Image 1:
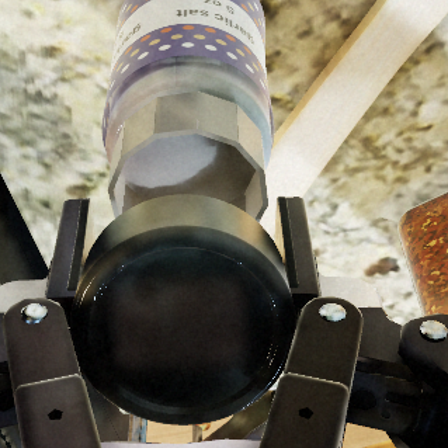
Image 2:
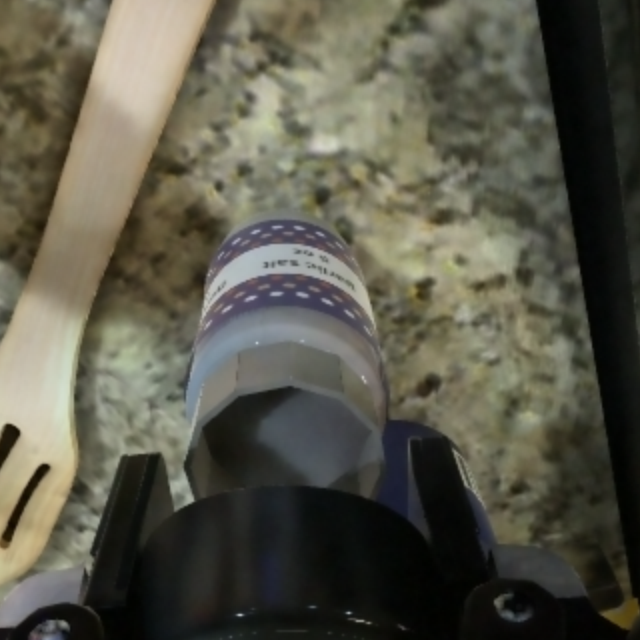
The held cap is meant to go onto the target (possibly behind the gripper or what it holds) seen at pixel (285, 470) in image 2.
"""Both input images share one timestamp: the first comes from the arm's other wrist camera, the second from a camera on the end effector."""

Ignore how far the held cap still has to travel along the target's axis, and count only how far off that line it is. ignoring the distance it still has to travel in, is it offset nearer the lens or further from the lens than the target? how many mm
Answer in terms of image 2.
nearer the lens, 2.3 mm
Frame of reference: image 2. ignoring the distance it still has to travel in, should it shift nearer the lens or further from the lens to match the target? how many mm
further from the lens, 2.3 mm
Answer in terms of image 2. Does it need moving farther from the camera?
Yes.
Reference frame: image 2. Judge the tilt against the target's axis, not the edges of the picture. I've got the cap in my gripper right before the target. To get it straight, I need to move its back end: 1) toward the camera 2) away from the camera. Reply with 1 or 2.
1
